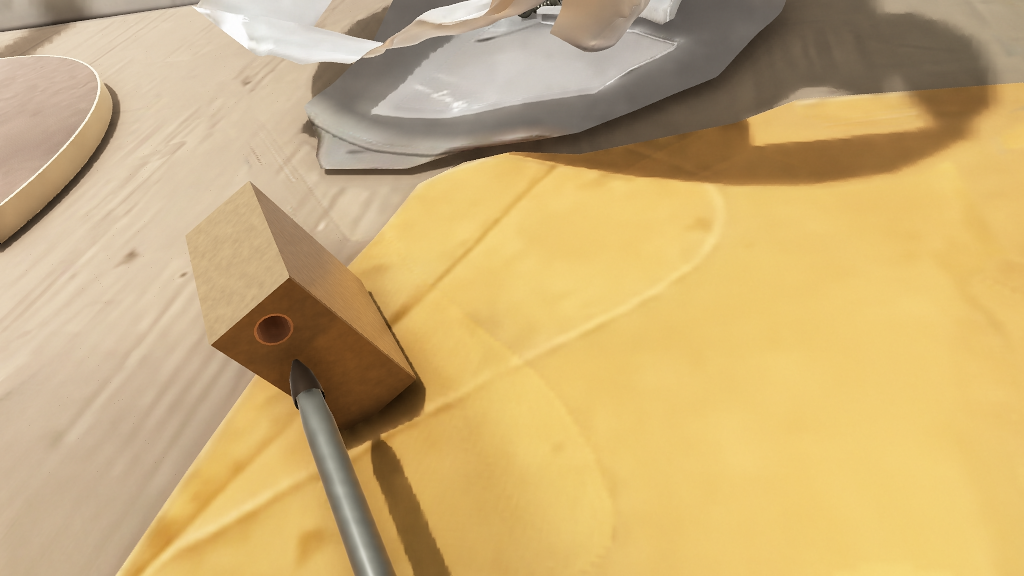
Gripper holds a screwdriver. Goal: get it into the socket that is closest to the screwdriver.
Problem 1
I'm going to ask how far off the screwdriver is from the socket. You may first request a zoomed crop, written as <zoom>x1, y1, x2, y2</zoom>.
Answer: <zoom>230, 250, 450, 470</zoom>
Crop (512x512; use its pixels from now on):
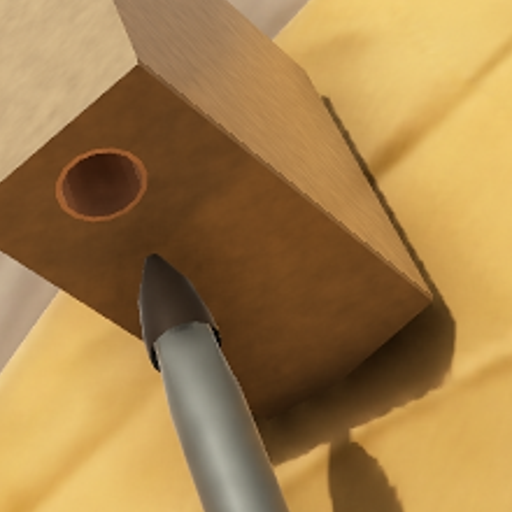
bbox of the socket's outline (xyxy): [61, 152, 142, 216]

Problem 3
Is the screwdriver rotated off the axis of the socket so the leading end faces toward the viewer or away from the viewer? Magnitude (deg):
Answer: toward, 3 degrees
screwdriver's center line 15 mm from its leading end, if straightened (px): [200, 389]
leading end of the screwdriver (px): [152, 260]

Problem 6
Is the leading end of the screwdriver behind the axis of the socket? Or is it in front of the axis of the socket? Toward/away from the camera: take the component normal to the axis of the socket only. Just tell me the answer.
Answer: behind
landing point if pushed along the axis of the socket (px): [148, 248]
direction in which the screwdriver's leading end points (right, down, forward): [-0.46, -0.55, 0.70]
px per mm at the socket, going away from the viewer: 11.0
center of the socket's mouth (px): [102, 185]
